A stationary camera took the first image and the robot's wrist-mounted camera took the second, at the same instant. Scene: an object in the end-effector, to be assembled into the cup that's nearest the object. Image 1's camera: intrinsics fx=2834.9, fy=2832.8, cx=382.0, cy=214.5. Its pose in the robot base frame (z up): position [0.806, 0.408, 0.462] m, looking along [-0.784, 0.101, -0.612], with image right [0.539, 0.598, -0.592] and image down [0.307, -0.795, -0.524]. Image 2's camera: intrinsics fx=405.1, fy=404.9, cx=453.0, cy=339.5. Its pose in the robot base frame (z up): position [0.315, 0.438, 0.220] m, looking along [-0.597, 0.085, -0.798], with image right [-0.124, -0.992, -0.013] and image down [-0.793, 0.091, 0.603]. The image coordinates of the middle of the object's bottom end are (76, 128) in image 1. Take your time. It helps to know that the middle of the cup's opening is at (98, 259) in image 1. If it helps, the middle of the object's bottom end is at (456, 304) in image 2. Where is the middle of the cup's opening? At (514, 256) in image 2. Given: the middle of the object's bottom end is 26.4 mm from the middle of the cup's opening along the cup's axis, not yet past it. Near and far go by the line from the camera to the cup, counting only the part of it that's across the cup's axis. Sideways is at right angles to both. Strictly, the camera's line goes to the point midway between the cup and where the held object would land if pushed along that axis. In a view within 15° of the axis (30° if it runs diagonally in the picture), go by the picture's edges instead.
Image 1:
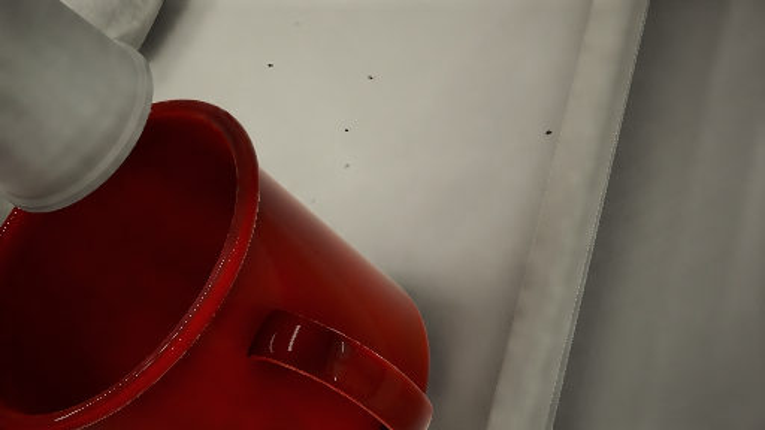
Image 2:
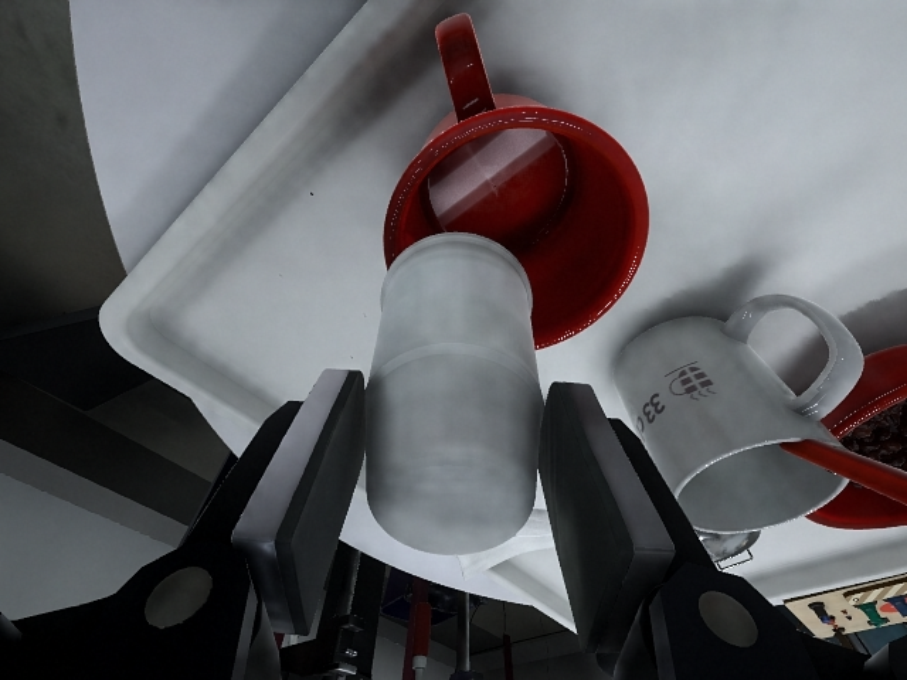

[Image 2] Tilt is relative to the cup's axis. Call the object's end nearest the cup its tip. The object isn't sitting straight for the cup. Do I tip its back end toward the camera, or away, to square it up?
Away

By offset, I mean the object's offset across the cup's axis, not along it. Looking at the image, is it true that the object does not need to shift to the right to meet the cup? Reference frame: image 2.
No

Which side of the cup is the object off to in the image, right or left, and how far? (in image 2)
Left, 21 mm

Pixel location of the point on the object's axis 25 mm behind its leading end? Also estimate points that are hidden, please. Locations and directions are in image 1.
(5, 70)

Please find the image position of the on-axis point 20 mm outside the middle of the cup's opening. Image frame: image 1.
(42, 215)

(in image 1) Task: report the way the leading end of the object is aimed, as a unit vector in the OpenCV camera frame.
[0.56, 0.51, 0.65]

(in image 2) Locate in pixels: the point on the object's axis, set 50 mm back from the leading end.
(452, 424)

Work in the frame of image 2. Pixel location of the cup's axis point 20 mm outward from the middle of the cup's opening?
(521, 284)

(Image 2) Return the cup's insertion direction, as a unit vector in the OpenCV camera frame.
[0.01, -0.60, 0.80]

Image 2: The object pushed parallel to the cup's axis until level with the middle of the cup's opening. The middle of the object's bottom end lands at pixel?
(456, 264)

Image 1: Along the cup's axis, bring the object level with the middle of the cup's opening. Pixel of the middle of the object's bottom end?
(150, 189)
